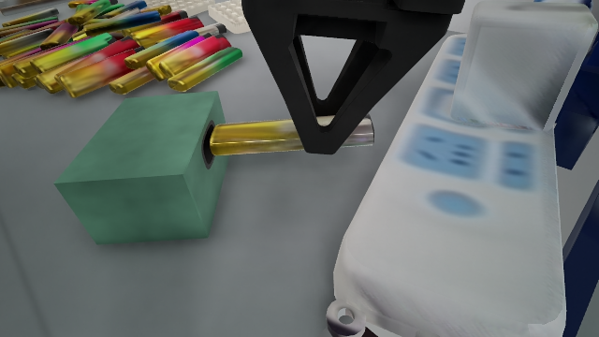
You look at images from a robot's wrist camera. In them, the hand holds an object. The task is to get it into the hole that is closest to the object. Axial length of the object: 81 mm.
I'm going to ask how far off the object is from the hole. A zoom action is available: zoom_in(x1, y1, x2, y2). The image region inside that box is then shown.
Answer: zoom_in(170, 90, 300, 220)
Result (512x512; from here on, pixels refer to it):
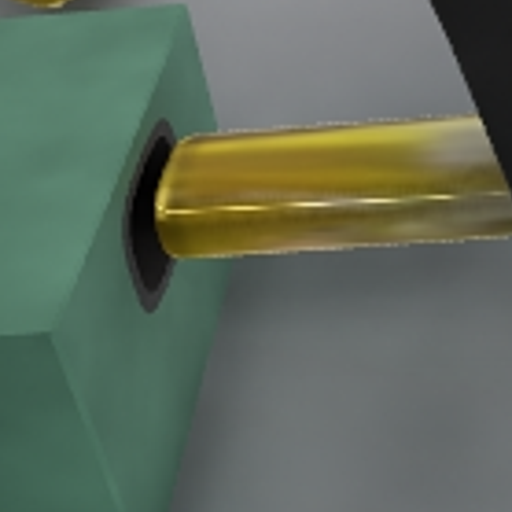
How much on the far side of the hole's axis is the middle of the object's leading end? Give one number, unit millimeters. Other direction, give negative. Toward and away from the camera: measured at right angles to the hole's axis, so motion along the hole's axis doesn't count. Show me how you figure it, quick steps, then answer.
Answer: Leading end at (171, 195), hole at (157, 212)
Gap along the axis ≈ 2.5 mm
Pushed straight in, it lands at (152, 197)
Its miss has a component of 3.8 px closer to the camera
Scale that way ≈ 2.3 px/mm
Offset = 3.8 / 2.3 = 1.7 mm
Answer: -1.7
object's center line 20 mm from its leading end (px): (321, 185)
